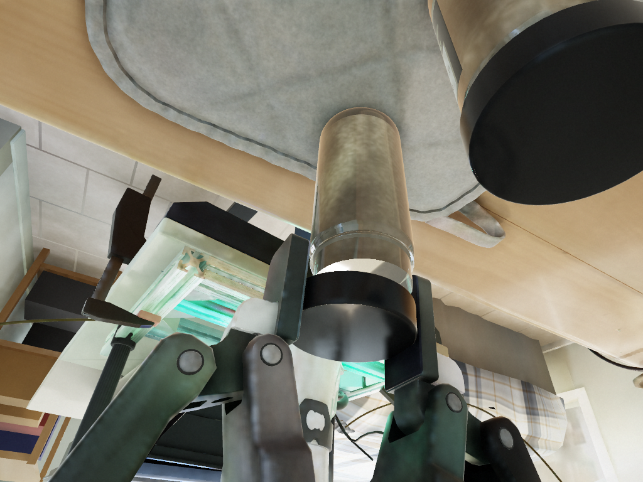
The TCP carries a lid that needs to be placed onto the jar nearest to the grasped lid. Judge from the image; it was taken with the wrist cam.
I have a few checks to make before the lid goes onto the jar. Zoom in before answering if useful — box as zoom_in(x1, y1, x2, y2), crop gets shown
zoom_in(240, 200, 440, 400)
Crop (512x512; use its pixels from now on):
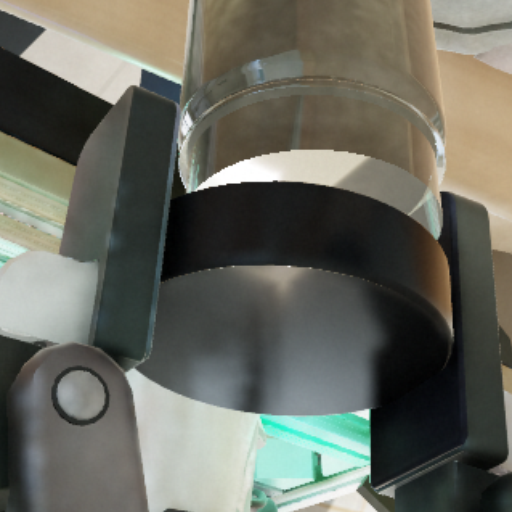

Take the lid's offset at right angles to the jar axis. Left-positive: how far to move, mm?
-4.0 mm

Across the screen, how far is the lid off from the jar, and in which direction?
4.0 mm to the left

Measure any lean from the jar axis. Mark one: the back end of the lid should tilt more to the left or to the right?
right

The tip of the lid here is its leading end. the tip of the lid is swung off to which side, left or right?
right

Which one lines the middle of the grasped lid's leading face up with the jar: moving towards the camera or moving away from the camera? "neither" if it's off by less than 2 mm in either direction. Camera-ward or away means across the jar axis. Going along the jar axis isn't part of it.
neither

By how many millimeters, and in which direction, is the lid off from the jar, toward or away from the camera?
0.8 mm toward the camera

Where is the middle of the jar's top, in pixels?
[311, 226]

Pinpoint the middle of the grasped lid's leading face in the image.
[282, 274]

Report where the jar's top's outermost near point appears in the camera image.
[312, 149]

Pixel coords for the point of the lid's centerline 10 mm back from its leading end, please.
[279, 343]

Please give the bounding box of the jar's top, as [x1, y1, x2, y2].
[186, 150, 442, 288]

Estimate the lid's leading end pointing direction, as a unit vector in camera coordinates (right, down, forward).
[0.08, -0.77, 0.64]

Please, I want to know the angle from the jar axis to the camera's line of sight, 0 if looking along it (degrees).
57.8

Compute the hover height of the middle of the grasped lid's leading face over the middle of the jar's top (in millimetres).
7.9

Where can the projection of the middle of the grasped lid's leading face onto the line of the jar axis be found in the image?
[312, 277]

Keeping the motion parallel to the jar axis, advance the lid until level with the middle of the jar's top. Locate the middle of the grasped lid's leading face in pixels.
[282, 223]
